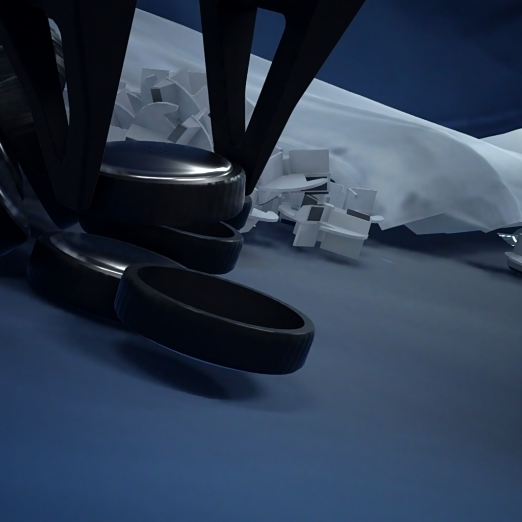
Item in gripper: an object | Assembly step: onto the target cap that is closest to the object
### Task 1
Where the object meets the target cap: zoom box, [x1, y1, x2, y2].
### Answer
[20, 0, 330, 310]
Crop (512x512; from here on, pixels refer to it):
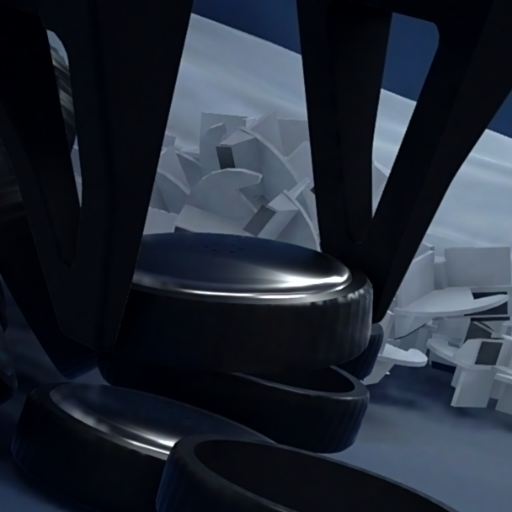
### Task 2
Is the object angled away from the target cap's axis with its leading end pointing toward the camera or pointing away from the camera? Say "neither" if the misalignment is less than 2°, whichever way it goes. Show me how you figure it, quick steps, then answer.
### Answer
If it were straight, the object would be seen about 81° from end-on
It's seen about 76° from end-on
Its upper end leans 81 - 76 = 5° toward the camera, so its leading end points away from the camera
So: away
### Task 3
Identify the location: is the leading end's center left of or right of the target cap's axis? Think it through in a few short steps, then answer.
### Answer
Leading end at (217, 332), target cap at (179, 412)
Gap along the axis ≈ 17.2 mm
Pushed straight on, it lands at (190, 418)
Its miss has a component of 12.1 px right
Scale that way ≈ 5.29 px/mm
Offset = 12.1 / 5.29 = 2.3 mm
So: right
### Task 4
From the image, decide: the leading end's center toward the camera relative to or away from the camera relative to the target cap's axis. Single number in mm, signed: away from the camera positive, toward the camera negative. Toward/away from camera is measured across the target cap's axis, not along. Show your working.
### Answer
Leading end at (217, 332), target cap at (179, 412)
Gap along the axis ≈ 17.2 mm
Pushed straight on, it lands at (190, 418)
Its miss has a component of 2.2 px toward the camera
Scale that way ≈ 1.0 px/mm
Offset = 2.2 / 1.0 = 2.2 mm
So: -2.2
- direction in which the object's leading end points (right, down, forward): [-0.09, 0.96, 0.28]
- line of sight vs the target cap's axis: 79°
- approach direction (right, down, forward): [-0.31, 0.94, 0.17]
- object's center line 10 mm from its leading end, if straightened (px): (233, 282)
